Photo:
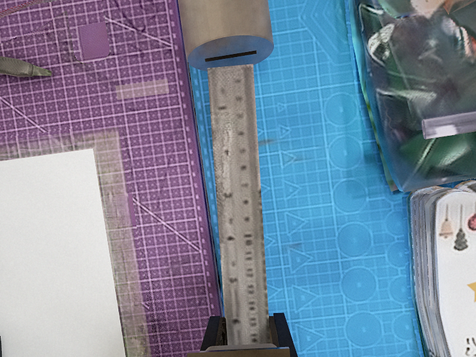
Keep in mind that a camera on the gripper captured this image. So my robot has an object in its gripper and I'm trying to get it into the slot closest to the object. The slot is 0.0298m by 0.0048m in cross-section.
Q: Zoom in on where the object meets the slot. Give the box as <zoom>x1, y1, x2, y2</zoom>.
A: <zoom>90, 0, 320, 230</zoom>
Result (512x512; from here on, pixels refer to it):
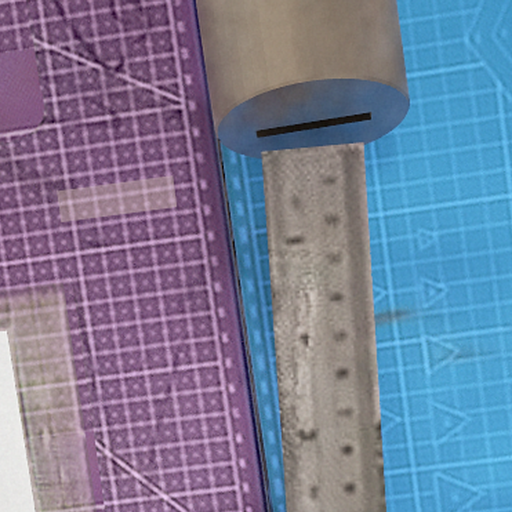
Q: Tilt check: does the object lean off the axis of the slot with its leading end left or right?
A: Right
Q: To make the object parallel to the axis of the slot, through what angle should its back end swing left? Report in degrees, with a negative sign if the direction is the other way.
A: -4
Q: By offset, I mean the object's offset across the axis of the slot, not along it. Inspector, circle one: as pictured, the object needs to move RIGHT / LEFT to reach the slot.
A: Right
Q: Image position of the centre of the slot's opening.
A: [313, 125]
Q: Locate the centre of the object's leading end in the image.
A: [312, 147]
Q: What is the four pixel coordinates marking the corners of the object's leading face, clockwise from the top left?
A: [261, 151], [363, 142], [363, 144], [262, 153]
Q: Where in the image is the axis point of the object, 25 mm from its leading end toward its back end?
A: [318, 246]
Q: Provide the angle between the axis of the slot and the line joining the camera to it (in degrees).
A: 69°
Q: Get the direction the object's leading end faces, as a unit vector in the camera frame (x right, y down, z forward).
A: [-0.07, -1.00, -0.05]
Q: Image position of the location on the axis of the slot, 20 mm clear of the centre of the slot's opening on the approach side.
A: [324, 203]
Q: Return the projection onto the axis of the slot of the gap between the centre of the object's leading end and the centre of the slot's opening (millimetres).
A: 6 mm
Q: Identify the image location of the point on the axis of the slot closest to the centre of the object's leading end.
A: [316, 147]
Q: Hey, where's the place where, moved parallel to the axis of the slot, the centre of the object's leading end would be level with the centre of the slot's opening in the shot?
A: [309, 125]
